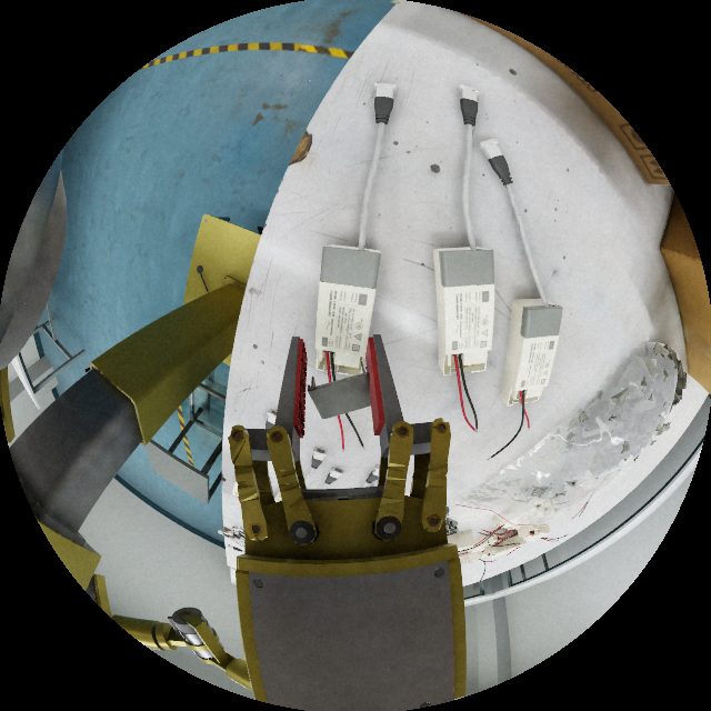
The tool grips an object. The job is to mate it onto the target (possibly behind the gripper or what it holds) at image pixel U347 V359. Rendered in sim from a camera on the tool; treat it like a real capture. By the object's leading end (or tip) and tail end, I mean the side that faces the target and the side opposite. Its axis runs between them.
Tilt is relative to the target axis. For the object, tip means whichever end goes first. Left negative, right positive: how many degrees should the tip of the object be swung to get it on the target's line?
9°

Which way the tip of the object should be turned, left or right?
It should be turned to the right.

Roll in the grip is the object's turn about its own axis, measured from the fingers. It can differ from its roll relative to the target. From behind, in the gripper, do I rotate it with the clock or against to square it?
with

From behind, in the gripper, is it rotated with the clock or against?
against

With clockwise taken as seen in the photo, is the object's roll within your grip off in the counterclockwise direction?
Yes

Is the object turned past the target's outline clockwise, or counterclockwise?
counterclockwise
